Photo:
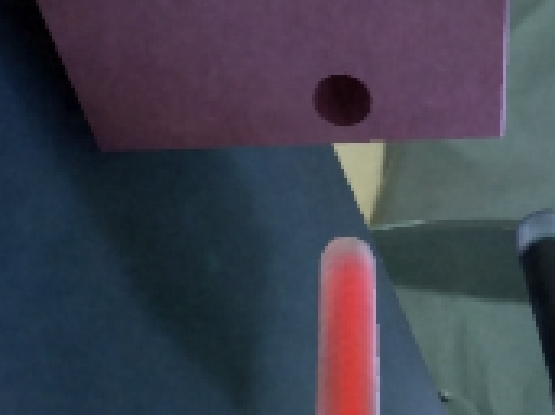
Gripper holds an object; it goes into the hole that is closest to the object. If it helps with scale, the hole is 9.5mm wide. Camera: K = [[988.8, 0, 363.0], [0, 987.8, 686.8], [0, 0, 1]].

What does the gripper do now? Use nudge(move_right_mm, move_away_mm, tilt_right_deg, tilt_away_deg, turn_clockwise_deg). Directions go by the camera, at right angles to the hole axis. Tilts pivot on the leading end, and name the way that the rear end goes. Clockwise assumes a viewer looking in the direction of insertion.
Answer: nudge(-2.9, 2.8, -4, 1, 0)
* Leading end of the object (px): [347, 250]
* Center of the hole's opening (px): [342, 101]
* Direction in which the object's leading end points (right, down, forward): [0.00, -0.95, 0.32]
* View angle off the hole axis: 41 degrees
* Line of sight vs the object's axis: 47 degrees
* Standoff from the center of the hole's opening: 31.0 mm
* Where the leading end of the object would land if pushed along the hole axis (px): [362, 88]
